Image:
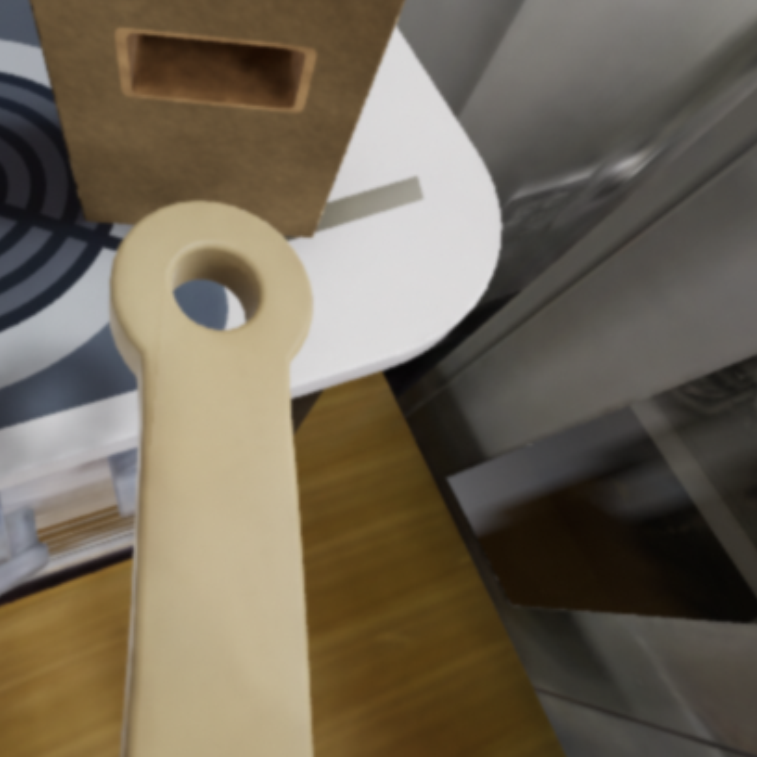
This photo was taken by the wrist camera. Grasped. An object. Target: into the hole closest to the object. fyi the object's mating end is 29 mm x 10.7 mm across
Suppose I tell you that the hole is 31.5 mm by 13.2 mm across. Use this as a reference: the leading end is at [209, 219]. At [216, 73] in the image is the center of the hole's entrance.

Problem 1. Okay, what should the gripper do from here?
Turn the object 8° counterclockwise, as seen from its tail end. Then push it straight in.
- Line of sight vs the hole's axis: 39°
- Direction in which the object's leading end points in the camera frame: [-0.04, -0.91, 0.41]
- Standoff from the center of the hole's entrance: 33 mm
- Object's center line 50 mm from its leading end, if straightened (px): [196, 561]
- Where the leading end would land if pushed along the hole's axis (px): [214, 72]
